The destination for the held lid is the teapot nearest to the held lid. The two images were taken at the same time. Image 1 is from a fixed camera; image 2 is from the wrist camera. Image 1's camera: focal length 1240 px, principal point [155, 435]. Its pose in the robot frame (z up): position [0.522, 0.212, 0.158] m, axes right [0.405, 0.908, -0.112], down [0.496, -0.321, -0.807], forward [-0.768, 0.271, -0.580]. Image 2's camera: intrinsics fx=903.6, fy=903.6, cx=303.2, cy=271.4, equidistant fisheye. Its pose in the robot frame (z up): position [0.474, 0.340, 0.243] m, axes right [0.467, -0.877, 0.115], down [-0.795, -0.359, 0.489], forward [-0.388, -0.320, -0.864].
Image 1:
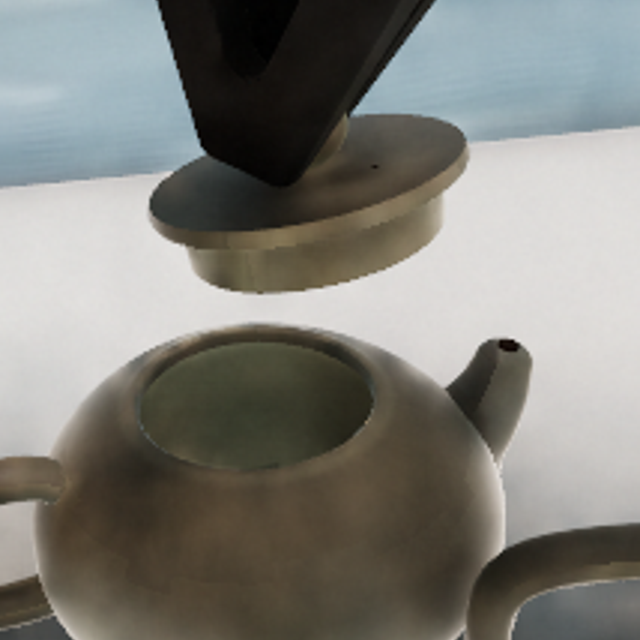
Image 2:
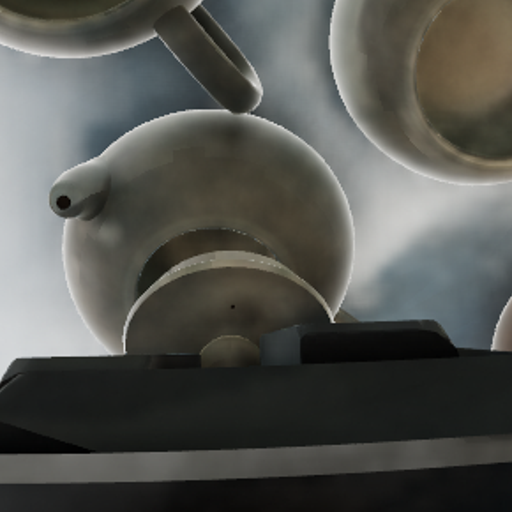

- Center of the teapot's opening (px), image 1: [252, 395]
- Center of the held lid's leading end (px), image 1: [316, 239]
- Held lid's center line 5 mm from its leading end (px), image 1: [309, 206]
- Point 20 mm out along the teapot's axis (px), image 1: [244, 289]
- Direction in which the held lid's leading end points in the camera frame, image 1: [0.23, 0.85, 0.46]
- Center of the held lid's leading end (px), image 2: [228, 314]
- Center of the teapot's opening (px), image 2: [212, 298]
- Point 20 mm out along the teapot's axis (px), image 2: [214, 341]
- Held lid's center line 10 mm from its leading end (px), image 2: [229, 346]
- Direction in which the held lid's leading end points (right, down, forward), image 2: [-0.09, -0.63, 0.77]
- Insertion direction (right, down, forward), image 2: [-0.11, -0.49, 0.86]
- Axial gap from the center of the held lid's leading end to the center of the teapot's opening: 33.6 mm
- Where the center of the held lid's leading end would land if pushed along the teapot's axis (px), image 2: [222, 242]
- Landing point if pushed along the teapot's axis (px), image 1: [324, 433]

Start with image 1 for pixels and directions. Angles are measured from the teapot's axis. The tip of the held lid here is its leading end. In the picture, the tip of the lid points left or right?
right

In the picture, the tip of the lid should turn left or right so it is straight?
left

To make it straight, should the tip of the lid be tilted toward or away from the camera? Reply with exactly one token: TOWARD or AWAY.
AWAY

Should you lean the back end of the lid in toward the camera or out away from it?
toward

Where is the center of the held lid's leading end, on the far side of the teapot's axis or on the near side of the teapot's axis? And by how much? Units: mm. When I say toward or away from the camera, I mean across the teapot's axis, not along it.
11.8 mm to the near side

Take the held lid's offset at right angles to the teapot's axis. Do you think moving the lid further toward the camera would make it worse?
Yes

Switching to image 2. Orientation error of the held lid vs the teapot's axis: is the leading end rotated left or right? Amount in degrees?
1.3° right
